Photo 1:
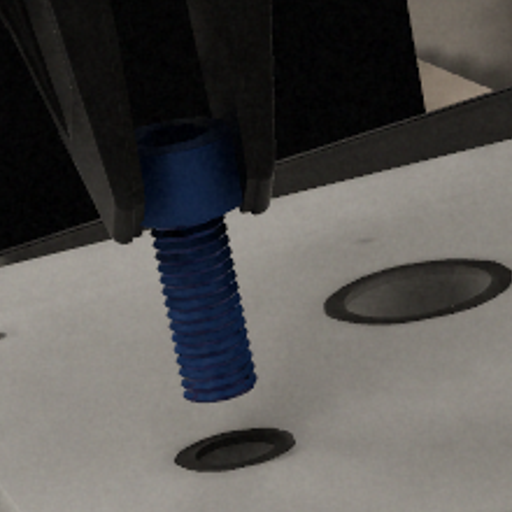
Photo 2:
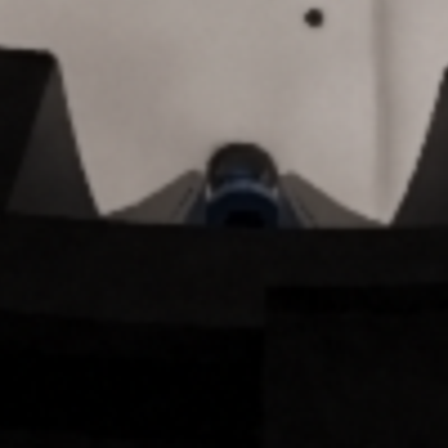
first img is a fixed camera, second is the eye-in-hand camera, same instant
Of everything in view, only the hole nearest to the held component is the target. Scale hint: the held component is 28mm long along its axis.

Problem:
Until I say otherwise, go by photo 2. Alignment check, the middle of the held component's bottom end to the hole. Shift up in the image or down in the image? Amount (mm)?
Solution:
Up, 1.7 mm

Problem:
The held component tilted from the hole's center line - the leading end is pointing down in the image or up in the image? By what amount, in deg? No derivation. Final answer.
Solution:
Down, 1.1°

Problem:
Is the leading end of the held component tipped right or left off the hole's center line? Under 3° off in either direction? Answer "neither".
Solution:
neither

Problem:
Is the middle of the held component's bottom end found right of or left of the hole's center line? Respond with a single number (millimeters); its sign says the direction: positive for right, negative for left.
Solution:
0.1
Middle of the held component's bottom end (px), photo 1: (220, 390)
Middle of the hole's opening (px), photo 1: (235, 449)
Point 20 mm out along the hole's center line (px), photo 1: (202, 272)
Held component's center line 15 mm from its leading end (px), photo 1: (198, 257)
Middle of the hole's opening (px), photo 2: (241, 175)
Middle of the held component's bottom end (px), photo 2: (242, 192)
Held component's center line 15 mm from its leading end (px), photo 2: (241, 209)
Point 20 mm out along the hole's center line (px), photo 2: (242, 199)
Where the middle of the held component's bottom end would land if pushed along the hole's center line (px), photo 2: (242, 184)
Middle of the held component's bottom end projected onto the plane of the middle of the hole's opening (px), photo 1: (230, 445)

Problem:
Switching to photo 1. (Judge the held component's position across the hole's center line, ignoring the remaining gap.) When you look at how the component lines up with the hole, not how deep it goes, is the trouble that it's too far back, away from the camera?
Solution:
Yes

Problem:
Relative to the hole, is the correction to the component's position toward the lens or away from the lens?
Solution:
Toward the lens
